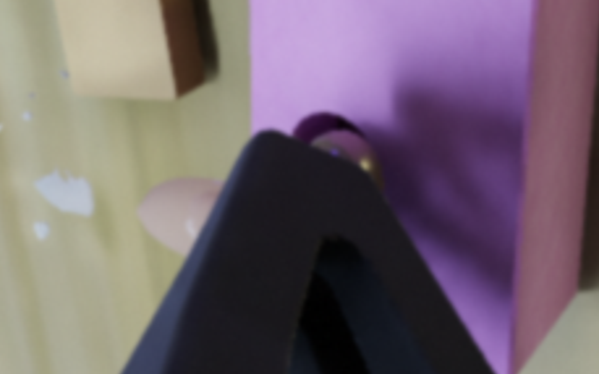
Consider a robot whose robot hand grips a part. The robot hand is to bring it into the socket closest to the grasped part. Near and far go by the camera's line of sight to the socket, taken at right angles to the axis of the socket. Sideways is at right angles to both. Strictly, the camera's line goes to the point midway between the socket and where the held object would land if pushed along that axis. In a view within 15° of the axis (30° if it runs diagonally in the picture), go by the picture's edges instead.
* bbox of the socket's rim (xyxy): [289, 111, 375, 204]
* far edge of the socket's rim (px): (301, 182)
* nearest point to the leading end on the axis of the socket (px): (320, 167)
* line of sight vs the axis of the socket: 38°
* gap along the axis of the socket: 2.8 mm
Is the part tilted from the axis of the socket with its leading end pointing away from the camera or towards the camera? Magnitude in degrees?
0°
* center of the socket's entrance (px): (332, 158)
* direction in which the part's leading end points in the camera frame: [0.58, -0.10, 0.81]
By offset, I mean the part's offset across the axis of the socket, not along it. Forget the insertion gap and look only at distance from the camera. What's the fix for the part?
Move it away from the camera.
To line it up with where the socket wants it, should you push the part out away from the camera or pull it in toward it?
Push out
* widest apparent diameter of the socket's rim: 98 px
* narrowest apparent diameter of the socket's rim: 77 px
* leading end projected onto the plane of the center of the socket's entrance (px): (359, 167)
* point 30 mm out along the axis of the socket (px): (185, 269)
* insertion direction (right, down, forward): [0.44, -0.30, 0.85]
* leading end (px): (347, 177)
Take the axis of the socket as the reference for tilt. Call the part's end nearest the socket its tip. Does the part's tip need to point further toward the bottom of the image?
No
